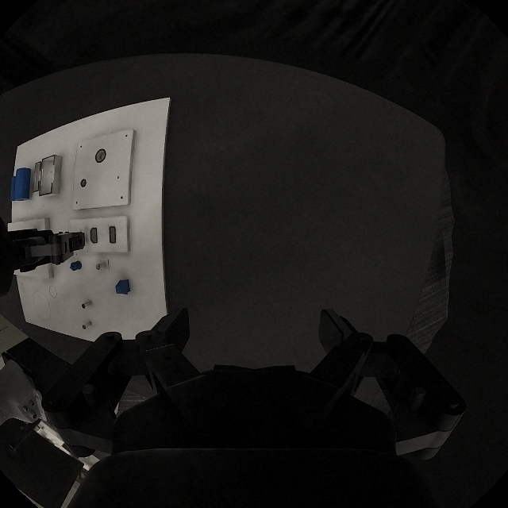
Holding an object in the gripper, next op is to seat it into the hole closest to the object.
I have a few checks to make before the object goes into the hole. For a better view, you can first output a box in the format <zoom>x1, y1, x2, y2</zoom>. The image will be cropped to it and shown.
<zoom>30, 180, 130, 280</zoom>
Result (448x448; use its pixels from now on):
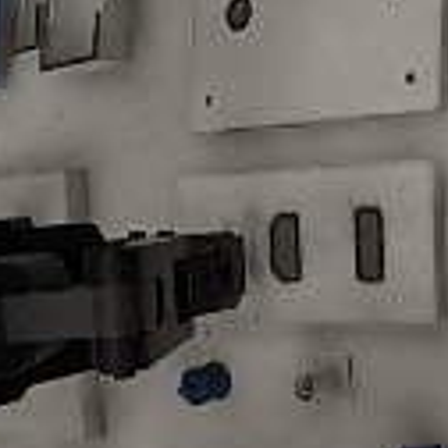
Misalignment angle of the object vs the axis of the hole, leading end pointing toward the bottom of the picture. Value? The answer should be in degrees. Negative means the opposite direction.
-1
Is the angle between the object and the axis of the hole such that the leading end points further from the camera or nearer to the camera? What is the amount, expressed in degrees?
0°
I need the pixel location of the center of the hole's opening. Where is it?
(284, 247)
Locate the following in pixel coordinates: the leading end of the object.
(236, 264)
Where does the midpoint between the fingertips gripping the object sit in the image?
(195, 271)
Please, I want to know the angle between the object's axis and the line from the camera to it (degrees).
43°
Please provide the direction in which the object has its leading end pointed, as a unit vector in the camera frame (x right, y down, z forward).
[0.00, -0.16, 0.99]
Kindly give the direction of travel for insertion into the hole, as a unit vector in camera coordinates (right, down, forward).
[0.00, -0.14, 0.99]
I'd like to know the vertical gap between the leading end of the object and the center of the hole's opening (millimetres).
31.1 mm
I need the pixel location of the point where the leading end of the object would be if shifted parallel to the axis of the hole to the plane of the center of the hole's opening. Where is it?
(295, 256)
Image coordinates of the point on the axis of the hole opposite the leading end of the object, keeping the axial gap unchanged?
(224, 255)
